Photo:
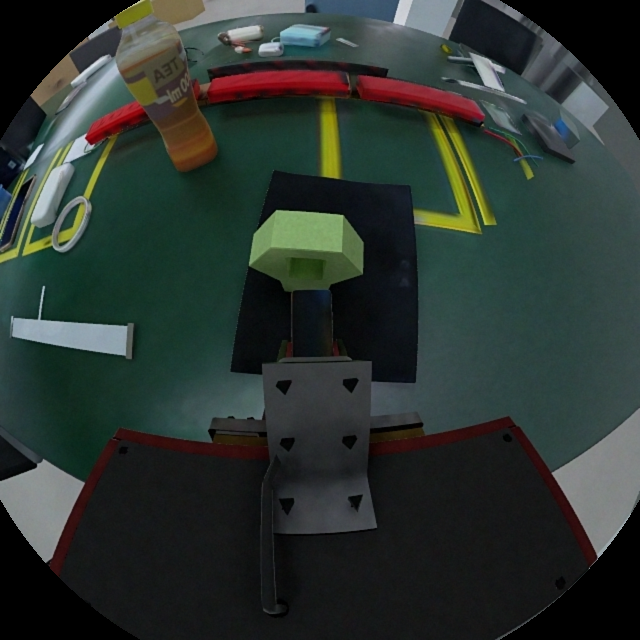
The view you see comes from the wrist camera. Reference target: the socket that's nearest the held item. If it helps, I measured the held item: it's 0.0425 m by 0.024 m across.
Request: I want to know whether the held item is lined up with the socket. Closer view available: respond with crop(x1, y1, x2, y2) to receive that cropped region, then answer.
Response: crop(230, 220, 400, 390)
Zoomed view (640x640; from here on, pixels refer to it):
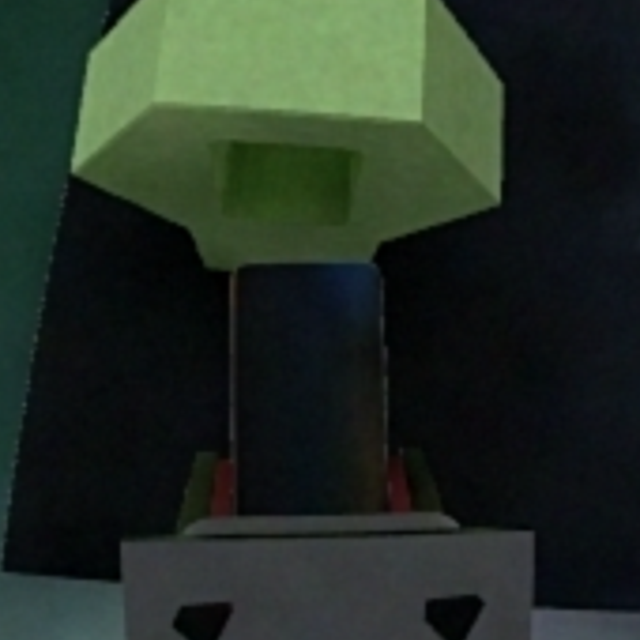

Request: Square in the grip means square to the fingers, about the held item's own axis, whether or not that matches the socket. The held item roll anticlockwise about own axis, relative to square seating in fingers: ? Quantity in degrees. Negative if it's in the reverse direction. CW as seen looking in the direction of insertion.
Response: -0.3

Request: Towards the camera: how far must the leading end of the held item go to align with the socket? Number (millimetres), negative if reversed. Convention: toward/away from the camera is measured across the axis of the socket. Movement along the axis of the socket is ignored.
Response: 0.2

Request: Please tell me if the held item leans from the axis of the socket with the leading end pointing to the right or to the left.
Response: left

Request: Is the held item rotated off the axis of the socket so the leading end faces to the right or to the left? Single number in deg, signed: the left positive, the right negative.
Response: 5.0

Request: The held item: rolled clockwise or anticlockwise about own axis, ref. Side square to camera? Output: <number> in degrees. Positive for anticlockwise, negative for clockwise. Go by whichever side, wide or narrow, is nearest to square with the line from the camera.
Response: -0.9

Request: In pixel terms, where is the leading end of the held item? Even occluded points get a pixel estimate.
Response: x=304, y=286

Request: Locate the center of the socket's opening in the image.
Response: x=285, y=187

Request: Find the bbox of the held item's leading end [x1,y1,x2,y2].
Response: [232, 256, 380, 310]

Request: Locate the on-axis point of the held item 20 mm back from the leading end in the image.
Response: x=306, y=398

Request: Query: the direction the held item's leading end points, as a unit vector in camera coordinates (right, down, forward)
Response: [-0.02, -0.99, 0.12]

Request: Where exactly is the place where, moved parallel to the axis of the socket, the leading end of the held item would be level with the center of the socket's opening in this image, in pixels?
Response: x=311, y=190

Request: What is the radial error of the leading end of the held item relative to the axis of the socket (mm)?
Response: 4.9
